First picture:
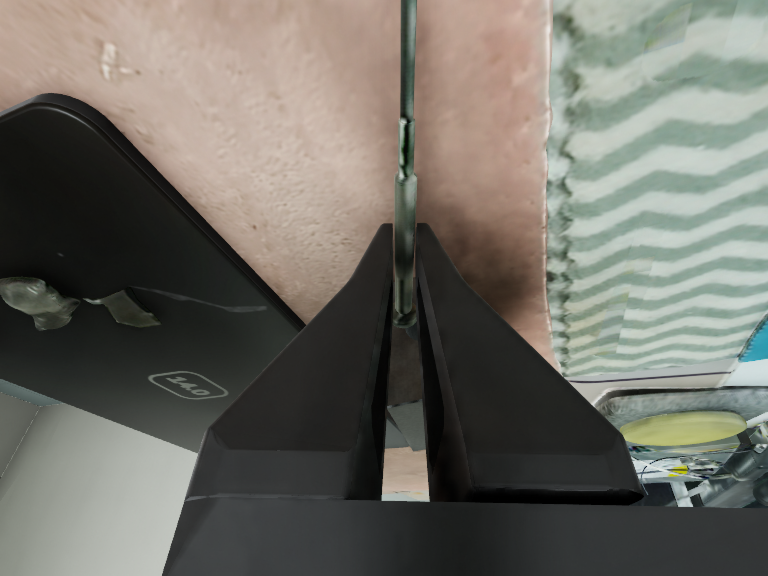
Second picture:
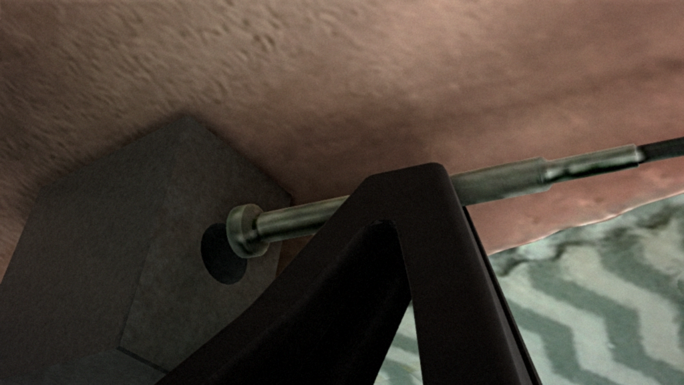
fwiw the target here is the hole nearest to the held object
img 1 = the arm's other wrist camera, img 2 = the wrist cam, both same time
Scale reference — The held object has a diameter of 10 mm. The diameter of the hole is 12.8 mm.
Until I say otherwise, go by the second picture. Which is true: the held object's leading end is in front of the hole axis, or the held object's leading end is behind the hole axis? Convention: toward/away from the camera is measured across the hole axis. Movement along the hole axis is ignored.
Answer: in front
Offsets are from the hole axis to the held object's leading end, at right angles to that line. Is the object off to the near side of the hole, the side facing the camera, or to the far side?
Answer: near
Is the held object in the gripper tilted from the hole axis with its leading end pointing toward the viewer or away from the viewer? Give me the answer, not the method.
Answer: toward
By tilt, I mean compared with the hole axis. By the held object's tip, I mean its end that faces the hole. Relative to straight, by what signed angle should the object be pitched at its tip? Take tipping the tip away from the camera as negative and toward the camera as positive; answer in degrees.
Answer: -9°
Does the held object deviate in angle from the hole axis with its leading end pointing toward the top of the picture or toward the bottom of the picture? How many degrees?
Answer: up, 7°
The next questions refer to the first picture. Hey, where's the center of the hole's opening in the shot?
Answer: [422, 325]
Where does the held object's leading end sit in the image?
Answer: [403, 317]
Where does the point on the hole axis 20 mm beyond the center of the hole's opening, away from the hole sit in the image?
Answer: [413, 295]
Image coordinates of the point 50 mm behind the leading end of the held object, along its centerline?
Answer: [405, 207]
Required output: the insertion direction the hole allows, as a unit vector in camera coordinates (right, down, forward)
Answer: [0.22, 0.59, 0.78]
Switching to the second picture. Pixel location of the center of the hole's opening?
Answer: [224, 253]
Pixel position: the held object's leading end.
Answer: [238, 232]
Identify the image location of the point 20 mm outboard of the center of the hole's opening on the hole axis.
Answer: [297, 229]
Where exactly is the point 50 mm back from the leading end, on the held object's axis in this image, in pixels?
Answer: [488, 184]
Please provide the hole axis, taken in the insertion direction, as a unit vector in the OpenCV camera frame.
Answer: [-0.77, 0.27, 0.57]
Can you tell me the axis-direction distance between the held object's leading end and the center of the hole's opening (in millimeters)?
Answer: 9.9 mm
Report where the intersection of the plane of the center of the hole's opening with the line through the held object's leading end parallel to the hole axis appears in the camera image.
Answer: [203, 245]
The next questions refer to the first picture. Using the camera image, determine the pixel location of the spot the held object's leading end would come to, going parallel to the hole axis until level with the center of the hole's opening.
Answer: [408, 331]
